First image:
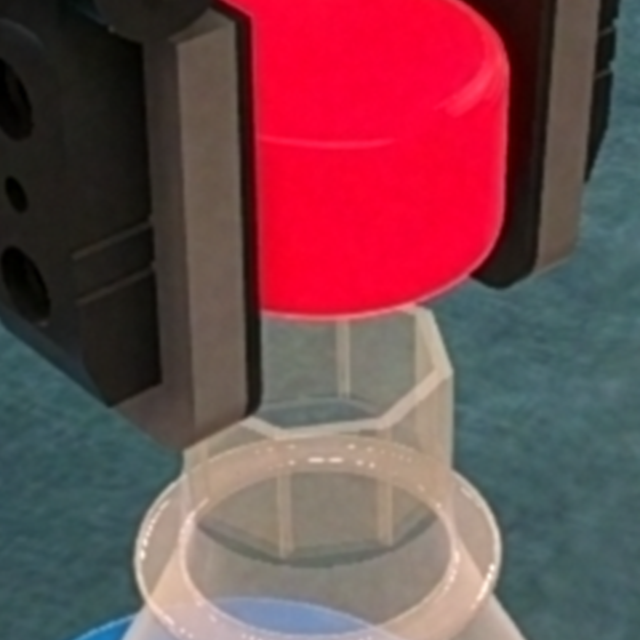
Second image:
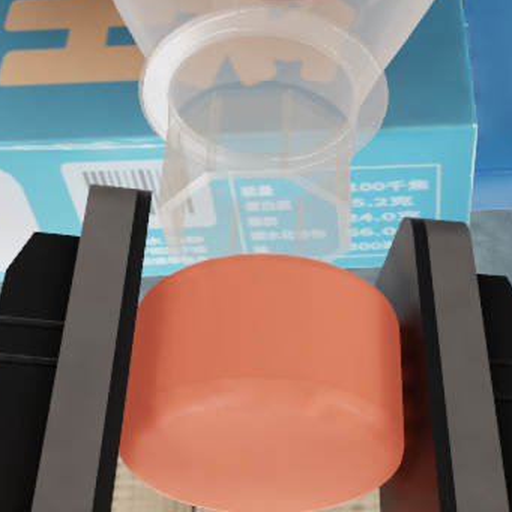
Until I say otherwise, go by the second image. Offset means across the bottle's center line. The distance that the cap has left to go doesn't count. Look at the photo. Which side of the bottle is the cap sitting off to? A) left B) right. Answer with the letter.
B

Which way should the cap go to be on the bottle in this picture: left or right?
left
